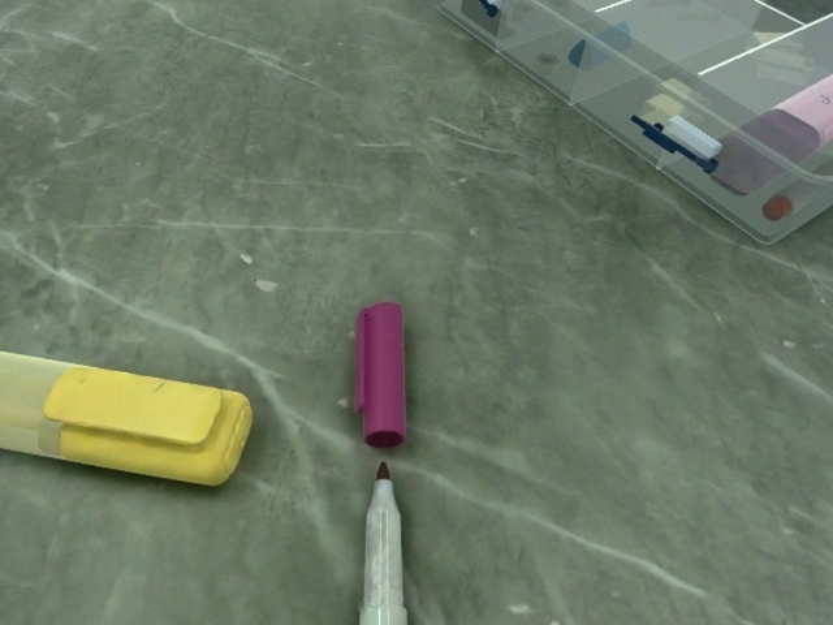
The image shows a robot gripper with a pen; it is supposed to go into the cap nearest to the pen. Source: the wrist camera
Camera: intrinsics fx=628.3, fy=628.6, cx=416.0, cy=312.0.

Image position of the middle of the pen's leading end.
[383, 462]

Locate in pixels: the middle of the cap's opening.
[384, 439]

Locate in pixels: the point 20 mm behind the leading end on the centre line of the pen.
[383, 541]

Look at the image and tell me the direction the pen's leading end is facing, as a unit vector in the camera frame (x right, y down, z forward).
[-0.03, -0.76, 0.65]

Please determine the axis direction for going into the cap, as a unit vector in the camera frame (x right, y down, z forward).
[-0.05, -0.79, 0.61]

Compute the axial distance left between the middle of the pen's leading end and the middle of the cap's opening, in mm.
5.5

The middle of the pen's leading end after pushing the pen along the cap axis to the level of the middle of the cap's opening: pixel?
[383, 442]

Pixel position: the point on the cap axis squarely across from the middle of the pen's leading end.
[385, 459]

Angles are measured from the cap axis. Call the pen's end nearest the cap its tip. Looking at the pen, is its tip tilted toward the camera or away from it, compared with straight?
away

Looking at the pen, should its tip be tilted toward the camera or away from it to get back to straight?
toward

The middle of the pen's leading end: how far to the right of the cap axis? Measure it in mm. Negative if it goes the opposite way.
-0.4

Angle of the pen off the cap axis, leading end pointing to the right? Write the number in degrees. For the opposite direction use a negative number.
1

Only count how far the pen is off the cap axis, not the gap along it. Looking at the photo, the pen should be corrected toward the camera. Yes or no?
Yes

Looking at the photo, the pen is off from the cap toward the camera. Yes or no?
No

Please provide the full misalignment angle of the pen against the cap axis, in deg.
3
